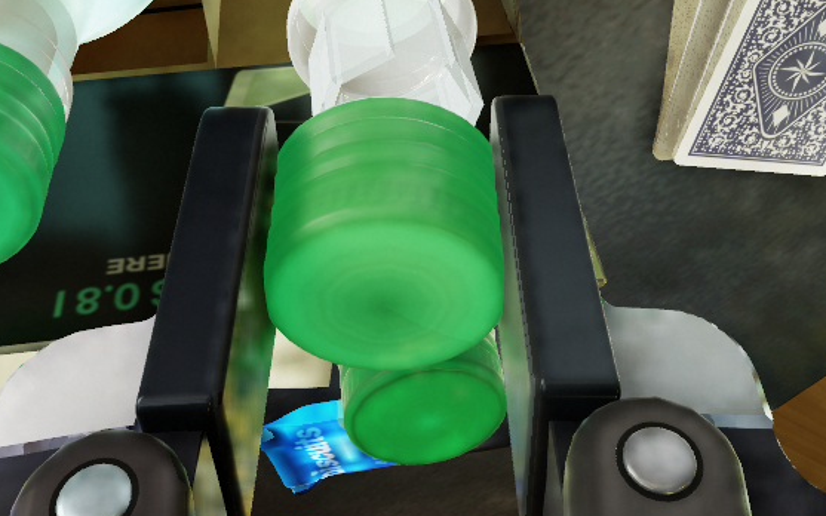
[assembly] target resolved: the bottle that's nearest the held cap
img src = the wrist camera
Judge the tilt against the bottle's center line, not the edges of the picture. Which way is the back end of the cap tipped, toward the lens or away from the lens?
Away from the lens

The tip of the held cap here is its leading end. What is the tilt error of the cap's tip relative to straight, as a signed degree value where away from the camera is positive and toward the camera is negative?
-2°

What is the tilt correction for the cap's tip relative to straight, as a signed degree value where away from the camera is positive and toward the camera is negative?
+2°

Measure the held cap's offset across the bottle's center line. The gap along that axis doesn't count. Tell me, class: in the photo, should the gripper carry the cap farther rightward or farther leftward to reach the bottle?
It should carry it farther rightward.

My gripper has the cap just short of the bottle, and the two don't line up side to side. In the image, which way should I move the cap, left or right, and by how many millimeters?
Right, 2 mm

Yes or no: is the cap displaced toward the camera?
No

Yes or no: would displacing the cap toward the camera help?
Yes

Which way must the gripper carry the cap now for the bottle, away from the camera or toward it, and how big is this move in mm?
Toward the camera, 2 mm.

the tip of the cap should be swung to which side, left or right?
left

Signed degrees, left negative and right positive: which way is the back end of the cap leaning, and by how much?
-7°

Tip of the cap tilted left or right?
Right
